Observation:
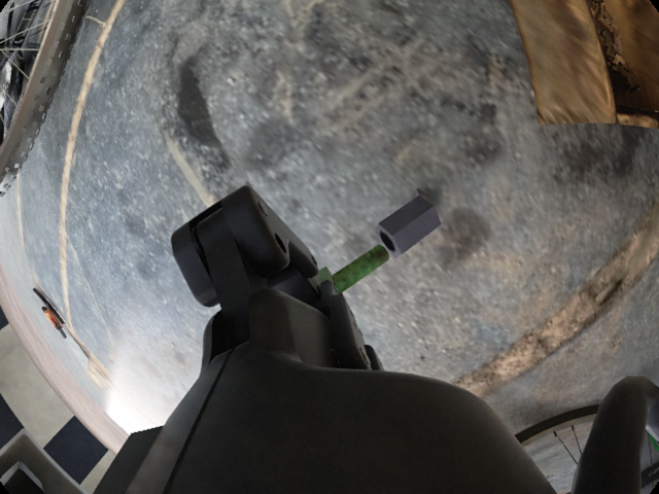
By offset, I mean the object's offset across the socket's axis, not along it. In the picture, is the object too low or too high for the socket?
It's too low in the picture.
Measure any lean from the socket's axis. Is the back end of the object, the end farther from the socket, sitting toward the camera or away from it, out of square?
Toward the camera
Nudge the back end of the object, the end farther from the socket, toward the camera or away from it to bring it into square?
Away from it
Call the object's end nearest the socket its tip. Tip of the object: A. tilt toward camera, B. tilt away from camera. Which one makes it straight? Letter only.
A
